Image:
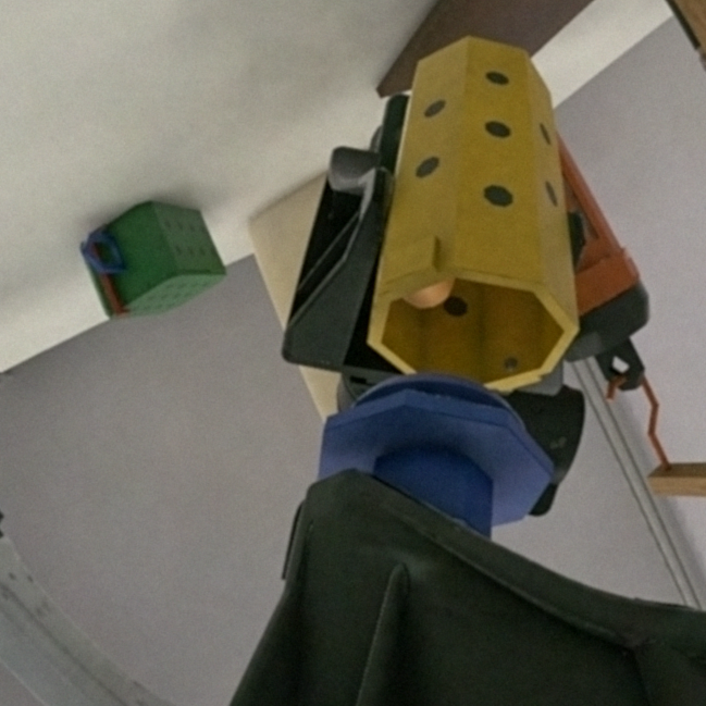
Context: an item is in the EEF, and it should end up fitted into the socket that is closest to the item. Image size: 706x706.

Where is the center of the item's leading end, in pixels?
[437, 424]
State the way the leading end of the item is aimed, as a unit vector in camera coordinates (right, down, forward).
[0.04, -0.63, 0.78]
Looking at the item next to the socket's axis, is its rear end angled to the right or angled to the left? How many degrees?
Left, 3°
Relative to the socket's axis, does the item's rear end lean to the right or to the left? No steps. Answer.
Left
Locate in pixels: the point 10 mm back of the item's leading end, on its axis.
[432, 461]
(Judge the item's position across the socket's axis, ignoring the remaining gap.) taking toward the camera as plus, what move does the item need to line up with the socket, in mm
+5 mm
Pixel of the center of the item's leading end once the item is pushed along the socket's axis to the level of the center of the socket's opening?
[441, 349]
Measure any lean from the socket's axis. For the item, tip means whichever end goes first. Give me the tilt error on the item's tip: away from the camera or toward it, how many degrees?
Away from the camera, 11°
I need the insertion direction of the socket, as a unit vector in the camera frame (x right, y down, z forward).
[0.01, -0.76, 0.65]
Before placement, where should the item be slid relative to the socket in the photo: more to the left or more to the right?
It should be slid more to the right.
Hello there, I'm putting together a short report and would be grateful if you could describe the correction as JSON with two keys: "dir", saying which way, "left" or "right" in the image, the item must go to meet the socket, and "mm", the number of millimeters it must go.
{"dir": "right", "mm": 7}
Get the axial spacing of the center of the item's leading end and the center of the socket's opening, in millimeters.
20 mm
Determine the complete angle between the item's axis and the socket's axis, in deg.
11°
